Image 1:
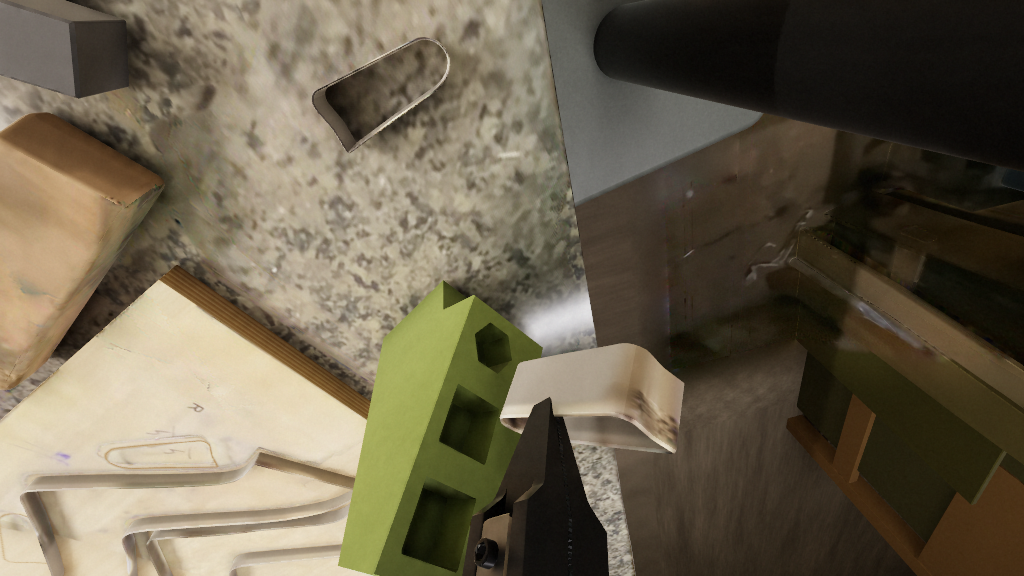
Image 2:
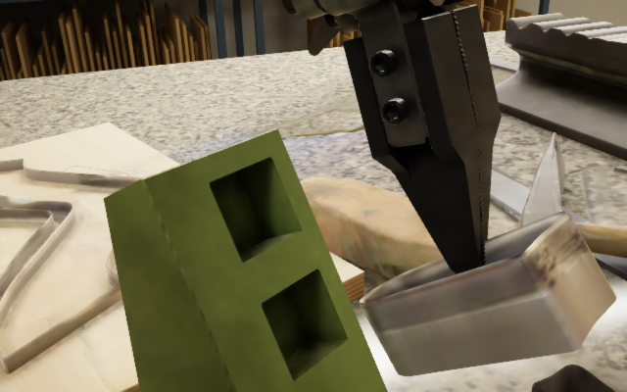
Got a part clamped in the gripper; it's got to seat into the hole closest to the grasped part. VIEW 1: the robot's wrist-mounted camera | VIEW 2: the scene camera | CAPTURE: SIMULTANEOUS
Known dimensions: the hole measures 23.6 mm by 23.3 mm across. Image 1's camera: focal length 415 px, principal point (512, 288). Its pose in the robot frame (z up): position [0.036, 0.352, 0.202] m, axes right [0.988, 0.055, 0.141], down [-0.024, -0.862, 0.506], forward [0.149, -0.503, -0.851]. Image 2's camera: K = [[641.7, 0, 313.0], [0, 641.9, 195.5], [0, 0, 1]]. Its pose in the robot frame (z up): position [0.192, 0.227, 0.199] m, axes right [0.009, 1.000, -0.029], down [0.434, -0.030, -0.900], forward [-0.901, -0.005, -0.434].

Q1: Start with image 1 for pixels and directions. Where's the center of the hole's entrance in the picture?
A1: (471, 423)
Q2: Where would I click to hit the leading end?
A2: (515, 400)
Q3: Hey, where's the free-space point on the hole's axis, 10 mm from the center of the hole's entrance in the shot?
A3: (487, 421)
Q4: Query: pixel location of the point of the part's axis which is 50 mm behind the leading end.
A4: (637, 398)
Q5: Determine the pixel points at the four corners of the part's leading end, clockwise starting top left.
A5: (515, 369), (533, 381), (516, 433), (497, 422)
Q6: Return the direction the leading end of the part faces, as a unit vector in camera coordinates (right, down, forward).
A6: [-0.64, 0.21, 0.74]
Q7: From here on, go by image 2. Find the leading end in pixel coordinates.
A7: (384, 327)
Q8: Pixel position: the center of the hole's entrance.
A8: (306, 322)
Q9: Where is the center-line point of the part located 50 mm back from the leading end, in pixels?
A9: (551, 279)
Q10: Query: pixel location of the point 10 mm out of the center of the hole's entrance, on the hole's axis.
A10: (329, 320)
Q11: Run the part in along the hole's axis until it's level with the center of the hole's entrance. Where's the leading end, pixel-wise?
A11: (318, 332)
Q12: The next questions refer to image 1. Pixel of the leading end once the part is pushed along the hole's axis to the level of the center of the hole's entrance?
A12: (469, 410)
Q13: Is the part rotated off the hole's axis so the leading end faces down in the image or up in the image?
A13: Up
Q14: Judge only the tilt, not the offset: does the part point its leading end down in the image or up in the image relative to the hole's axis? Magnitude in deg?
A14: Up, 6.9°
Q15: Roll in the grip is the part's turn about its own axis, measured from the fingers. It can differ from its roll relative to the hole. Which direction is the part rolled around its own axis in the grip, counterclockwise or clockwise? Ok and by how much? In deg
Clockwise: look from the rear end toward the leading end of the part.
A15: Clockwise, 0.5°
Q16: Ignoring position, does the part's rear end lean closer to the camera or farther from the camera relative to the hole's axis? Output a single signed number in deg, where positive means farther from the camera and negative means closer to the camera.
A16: -5.5
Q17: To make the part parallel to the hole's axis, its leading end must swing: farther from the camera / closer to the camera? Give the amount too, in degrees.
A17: Closer, 5.5°
